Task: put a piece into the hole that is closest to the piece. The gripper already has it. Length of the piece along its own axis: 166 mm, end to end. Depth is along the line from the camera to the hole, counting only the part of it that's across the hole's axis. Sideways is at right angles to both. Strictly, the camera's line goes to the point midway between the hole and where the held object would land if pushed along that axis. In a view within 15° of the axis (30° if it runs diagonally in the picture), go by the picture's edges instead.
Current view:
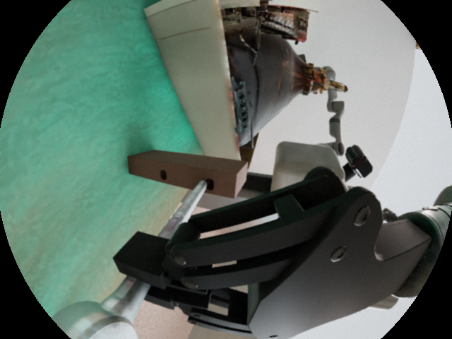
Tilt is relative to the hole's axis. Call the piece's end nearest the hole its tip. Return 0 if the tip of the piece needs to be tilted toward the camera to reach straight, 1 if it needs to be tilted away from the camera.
0

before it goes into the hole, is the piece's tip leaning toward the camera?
no

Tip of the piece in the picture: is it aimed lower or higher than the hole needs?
higher

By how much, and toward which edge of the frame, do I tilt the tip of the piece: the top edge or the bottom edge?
7° toward the bottom edge

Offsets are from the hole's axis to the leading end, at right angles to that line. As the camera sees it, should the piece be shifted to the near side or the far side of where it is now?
the near side

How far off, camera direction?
4 mm too far from the camera.

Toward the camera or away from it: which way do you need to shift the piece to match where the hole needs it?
Toward

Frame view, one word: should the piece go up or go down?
down
